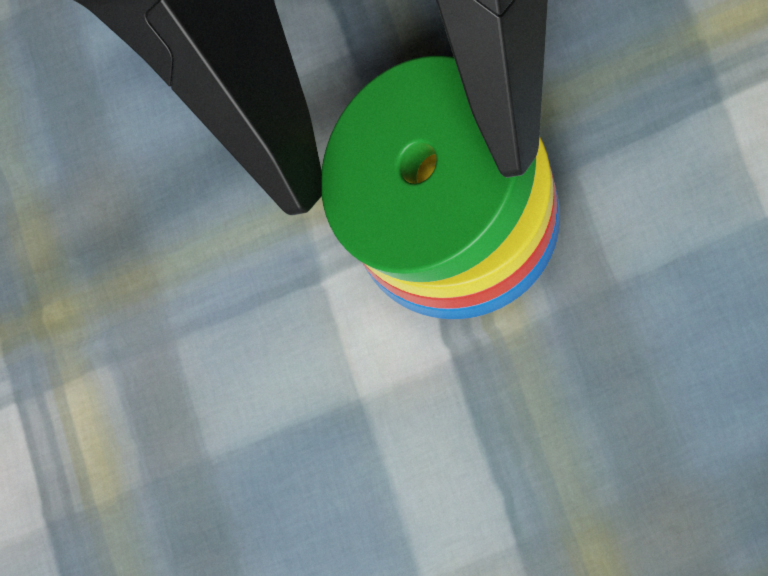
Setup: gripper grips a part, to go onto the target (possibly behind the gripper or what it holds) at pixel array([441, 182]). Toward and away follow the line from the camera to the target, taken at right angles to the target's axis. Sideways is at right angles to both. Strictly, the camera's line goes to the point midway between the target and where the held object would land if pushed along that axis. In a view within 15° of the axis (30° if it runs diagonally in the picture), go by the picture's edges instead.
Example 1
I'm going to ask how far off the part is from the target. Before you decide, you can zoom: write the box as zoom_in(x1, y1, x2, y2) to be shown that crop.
zoom_in(250, 0, 630, 380)
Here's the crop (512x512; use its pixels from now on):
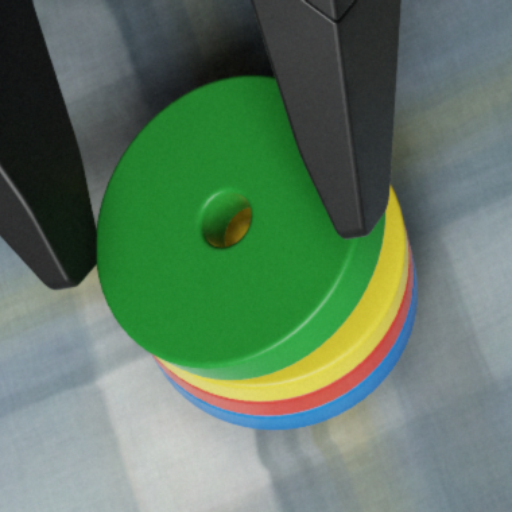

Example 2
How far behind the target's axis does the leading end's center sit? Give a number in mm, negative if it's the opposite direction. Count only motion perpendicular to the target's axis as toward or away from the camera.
-2.6

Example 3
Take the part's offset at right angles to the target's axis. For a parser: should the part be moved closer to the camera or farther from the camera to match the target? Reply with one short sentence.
It should be moved farther from the camera.

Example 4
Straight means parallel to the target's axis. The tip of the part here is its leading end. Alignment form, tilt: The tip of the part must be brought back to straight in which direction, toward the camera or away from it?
The tip must be brought back 8.0° away from the camera.

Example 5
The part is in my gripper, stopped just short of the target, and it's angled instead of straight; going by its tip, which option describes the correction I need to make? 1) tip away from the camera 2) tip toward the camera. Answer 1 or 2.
1

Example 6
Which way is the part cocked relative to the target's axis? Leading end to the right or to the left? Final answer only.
right

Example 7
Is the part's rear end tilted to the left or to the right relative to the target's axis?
left

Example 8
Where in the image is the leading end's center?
(251, 235)

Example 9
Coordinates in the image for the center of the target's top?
(258, 246)

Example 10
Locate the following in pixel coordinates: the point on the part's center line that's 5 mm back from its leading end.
(234, 224)

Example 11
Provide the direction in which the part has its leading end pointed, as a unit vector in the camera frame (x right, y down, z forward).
[0.50, 0.25, 0.83]

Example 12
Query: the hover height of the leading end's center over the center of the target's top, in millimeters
12.2

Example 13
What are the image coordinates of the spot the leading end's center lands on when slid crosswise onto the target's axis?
(247, 218)

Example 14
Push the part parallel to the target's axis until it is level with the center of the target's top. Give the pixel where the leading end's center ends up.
(262, 262)

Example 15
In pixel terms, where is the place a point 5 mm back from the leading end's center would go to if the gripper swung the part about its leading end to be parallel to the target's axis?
(246, 223)
